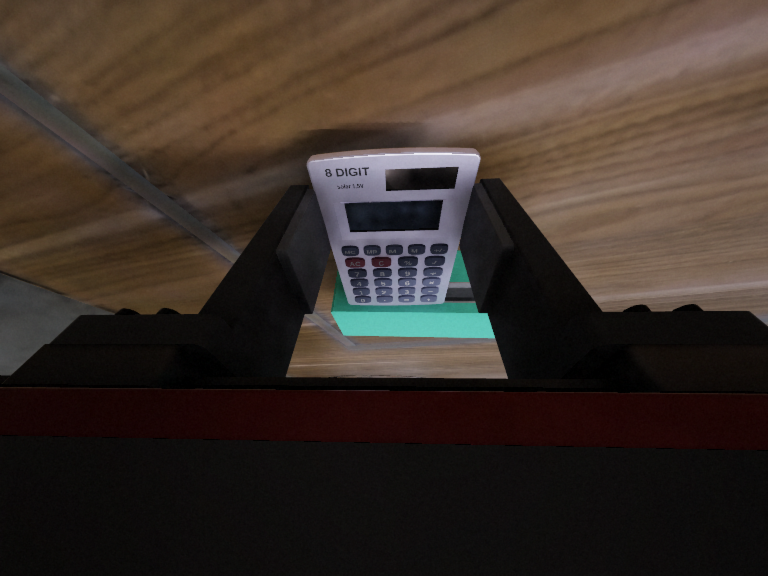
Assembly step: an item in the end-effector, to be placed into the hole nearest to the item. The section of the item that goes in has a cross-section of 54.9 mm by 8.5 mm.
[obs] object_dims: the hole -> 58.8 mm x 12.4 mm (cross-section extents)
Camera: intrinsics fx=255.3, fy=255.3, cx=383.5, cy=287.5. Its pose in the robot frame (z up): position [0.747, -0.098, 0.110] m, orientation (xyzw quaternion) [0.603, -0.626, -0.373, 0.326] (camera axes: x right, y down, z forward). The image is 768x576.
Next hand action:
Swing the item's back end 5.2° toward the camera, pivoting on its leading end. Move the item 25.2 mm right and 10.8 mm away from the camera. Then push it straight in.
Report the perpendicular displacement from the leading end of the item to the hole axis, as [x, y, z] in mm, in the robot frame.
[0.0, -26.3, -7.7]
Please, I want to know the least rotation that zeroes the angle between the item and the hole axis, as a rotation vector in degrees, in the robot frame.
[0, -5, 0]
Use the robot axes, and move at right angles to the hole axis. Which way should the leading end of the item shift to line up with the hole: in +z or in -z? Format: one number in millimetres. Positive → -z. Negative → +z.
7.7
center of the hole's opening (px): (439, 291)
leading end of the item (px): (395, 301)
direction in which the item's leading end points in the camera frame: [0.05, 0.59, 0.81]
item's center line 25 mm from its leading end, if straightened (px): (394, 278)
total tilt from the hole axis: 5.2°
